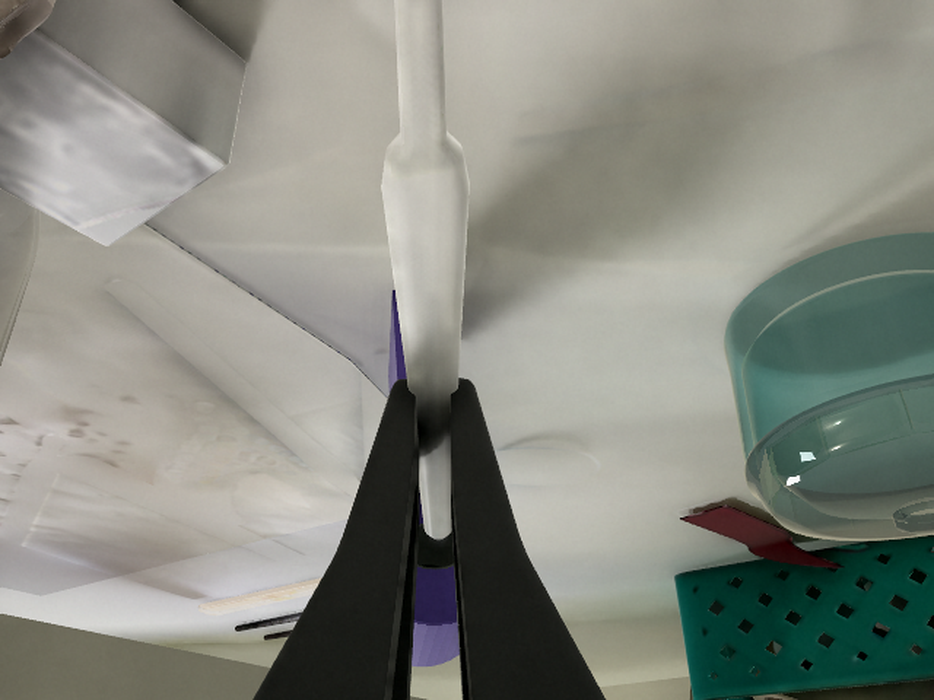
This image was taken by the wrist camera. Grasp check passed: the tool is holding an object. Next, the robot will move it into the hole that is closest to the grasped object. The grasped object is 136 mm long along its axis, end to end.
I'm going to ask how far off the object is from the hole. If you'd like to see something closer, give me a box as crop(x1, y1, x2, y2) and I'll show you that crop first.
crop(350, 480, 500, 630)
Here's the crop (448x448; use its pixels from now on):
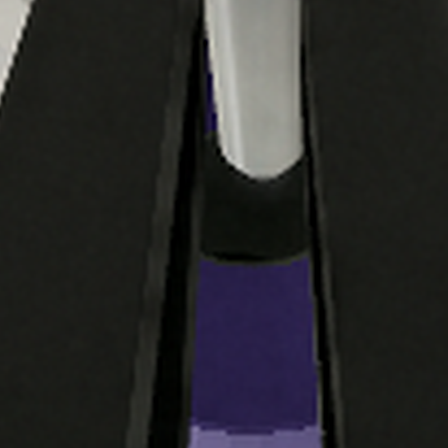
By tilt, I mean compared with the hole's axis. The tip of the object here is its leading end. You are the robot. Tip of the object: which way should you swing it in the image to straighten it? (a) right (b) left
b
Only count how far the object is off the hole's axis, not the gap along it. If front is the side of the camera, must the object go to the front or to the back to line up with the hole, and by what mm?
To the back, 1.7 mm.
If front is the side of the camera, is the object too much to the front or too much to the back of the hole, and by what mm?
Too much to the front, 1.7 mm.
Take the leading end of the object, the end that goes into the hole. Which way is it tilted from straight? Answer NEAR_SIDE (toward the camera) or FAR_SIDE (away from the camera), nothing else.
NEAR_SIDE
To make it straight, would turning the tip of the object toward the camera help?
No
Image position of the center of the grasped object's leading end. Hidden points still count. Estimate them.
(264, 162)
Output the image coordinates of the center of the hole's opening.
(252, 196)
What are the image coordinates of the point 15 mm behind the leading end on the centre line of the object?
(260, 55)
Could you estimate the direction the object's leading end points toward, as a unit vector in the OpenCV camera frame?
[-0.01, 0.62, 0.79]
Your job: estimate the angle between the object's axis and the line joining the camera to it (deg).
26°
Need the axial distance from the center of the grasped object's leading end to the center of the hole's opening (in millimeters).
12.6 mm
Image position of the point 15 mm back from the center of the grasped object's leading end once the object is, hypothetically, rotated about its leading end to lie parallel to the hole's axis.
(282, 83)
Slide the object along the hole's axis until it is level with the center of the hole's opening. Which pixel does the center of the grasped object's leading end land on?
(251, 220)
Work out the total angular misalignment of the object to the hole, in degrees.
9°
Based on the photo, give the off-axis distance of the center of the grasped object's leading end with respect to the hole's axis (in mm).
1.8 mm
